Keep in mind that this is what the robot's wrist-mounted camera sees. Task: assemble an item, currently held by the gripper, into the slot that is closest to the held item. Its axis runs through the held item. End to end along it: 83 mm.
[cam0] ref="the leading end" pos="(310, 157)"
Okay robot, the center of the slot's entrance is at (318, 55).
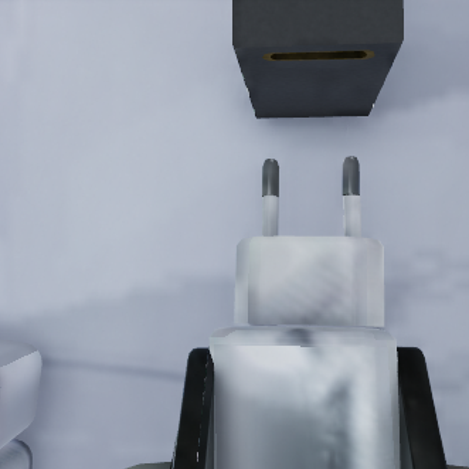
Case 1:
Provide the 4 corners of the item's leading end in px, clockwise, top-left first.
(261, 156), (358, 153), (358, 157), (264, 160)

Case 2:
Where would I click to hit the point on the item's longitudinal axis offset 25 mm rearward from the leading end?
(309, 265)

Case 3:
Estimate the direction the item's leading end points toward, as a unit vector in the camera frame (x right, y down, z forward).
[0.01, -0.99, 0.11]

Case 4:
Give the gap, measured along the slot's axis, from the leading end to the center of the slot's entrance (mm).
26.7 mm

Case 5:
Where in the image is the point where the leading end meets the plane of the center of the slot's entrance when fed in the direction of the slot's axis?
(309, 41)

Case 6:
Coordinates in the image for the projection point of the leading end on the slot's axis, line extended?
(319, 163)

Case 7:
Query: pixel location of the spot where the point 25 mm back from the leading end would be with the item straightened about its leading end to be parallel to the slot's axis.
(310, 266)

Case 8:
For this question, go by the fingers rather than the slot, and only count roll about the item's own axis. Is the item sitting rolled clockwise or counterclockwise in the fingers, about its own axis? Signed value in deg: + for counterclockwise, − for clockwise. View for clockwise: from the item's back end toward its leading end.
8

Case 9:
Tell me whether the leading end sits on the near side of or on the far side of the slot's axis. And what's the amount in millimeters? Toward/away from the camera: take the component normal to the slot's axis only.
Near side, 10.0 mm

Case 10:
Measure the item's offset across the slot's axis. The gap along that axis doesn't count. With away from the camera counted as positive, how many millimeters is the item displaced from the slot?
-10.0 mm

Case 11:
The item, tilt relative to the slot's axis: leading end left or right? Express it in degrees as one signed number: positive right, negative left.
1

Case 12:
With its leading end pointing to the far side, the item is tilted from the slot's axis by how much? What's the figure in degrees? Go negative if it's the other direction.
6

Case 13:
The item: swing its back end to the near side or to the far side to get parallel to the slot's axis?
Far side

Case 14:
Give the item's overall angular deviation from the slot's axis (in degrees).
6°
